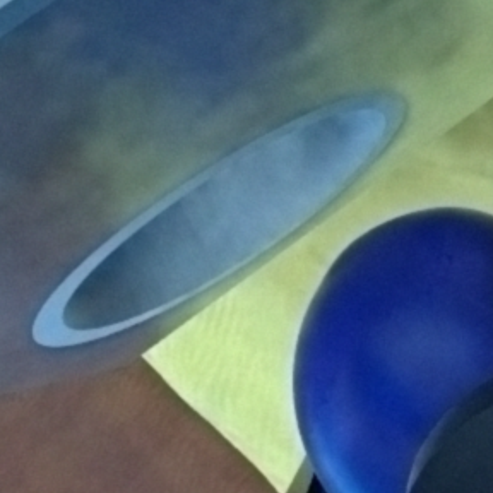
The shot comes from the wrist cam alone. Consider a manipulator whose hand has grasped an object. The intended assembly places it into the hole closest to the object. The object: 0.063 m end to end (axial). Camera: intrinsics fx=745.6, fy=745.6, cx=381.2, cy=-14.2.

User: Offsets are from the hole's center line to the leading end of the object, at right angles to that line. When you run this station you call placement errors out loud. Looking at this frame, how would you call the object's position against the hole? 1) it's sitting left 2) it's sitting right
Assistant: 2
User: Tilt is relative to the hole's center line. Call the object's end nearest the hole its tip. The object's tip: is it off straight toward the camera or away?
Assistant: Toward, by 20°.
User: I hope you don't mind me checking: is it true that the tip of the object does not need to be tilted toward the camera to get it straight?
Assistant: Yes
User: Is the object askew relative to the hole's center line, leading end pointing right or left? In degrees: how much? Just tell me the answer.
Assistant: left, 20°
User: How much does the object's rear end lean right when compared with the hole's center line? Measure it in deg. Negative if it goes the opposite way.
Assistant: +20
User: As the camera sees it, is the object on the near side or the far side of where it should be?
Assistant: the far side
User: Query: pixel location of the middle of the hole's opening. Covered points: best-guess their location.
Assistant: (239, 220)
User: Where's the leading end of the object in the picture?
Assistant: (329, 273)
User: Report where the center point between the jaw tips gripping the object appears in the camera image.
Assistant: (488, 332)
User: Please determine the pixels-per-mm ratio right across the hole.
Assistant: 9.3
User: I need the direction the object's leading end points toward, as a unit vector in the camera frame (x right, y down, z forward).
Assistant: [-0.77, -0.64, -0.04]
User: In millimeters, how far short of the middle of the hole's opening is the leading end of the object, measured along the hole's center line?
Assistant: 9.2 mm
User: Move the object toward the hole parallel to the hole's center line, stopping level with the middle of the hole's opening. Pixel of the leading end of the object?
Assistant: (290, 209)
